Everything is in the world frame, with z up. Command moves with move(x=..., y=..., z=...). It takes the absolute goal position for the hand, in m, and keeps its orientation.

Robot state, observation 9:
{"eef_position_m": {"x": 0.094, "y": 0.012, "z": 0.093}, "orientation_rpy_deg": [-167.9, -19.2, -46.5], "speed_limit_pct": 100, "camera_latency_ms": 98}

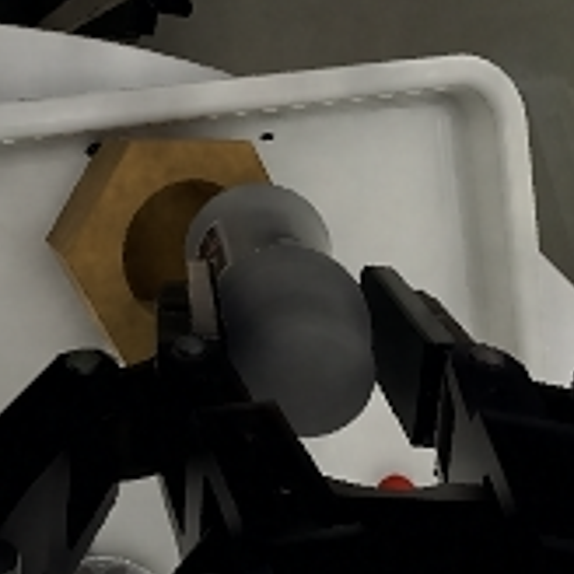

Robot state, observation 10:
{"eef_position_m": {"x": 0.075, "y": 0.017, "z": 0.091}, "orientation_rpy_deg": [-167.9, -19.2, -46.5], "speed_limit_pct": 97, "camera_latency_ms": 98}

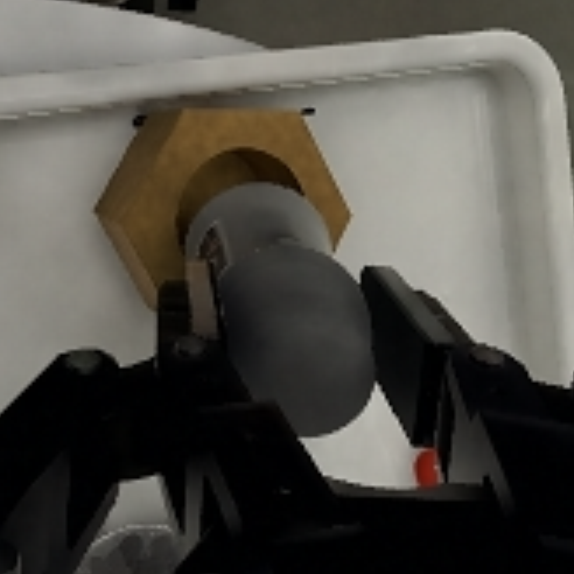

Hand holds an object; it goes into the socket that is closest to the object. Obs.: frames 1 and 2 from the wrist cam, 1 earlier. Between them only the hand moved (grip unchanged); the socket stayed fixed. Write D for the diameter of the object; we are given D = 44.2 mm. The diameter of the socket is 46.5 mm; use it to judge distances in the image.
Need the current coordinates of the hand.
{"x": 0.075, "y": 0.017, "z": 0.091}
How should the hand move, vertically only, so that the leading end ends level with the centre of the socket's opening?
move(x=0.075, y=0.017, z=0.081)
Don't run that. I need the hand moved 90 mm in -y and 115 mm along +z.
move(x=0.075, y=-0.073, z=0.206)
